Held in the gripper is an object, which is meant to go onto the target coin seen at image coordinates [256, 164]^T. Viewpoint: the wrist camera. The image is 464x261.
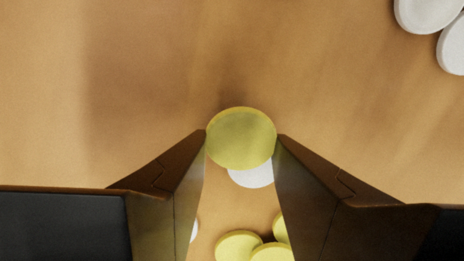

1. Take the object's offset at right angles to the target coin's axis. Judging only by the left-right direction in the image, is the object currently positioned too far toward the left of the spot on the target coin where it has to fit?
Yes
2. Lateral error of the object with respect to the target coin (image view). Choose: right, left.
Left
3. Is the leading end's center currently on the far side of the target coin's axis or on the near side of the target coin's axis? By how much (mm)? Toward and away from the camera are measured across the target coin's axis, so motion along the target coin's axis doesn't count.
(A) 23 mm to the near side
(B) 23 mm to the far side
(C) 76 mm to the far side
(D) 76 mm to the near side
A
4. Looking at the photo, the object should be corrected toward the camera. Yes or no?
No
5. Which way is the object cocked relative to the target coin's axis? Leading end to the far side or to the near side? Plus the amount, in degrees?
Near side, 7°
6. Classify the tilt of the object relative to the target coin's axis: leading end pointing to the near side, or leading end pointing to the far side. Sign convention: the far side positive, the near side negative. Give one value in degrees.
-7
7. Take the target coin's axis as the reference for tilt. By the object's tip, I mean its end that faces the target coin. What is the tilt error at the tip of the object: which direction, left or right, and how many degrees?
Right, 6°
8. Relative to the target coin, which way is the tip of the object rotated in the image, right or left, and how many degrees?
Right, 6 degrees
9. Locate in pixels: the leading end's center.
[240, 137]
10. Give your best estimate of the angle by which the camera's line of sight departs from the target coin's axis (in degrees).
32°
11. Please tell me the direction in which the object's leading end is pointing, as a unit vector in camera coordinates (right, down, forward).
[-0.01, -0.53, 0.85]
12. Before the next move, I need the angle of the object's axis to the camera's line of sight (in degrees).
34°
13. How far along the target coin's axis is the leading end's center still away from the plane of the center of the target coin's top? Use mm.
14 mm
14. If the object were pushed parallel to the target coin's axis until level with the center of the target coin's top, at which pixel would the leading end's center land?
[237, 124]
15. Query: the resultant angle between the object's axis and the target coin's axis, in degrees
9°
